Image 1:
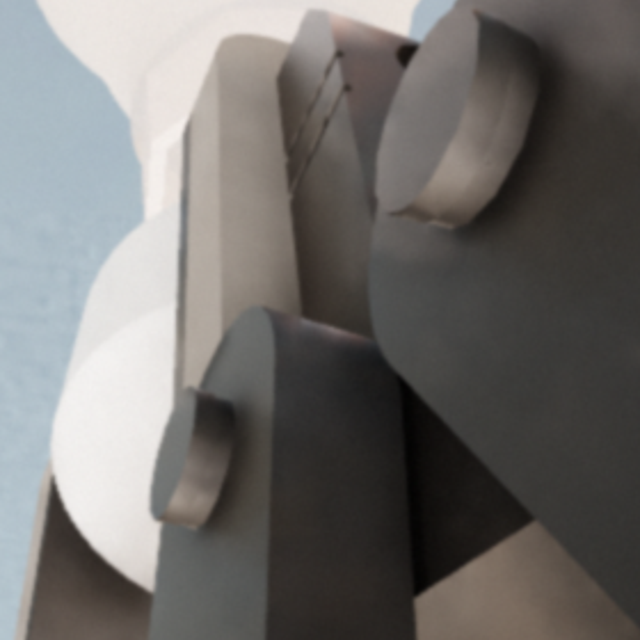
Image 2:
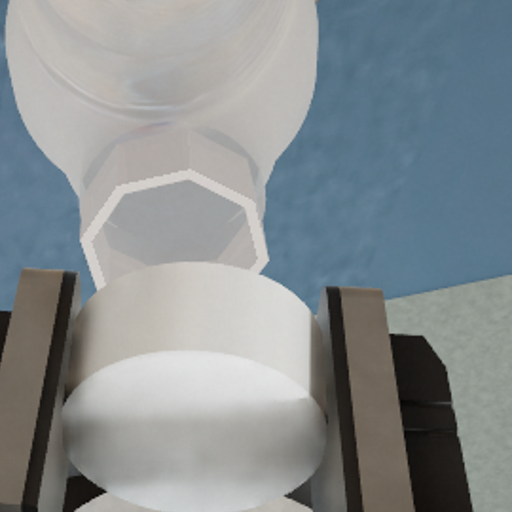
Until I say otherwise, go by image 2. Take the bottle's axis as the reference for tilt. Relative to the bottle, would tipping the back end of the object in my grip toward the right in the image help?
Yes
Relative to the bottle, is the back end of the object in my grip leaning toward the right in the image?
No
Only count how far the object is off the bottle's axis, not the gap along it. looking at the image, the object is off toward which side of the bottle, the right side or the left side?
the right side
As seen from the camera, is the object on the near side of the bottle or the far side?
far
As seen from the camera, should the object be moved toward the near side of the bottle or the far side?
near
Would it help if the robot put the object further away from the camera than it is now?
No
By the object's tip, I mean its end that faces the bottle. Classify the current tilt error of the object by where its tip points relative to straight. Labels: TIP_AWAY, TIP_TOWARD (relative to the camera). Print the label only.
TIP_TOWARD
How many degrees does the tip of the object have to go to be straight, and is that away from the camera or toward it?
10°, away from the camera
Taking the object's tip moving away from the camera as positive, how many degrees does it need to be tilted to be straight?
10°
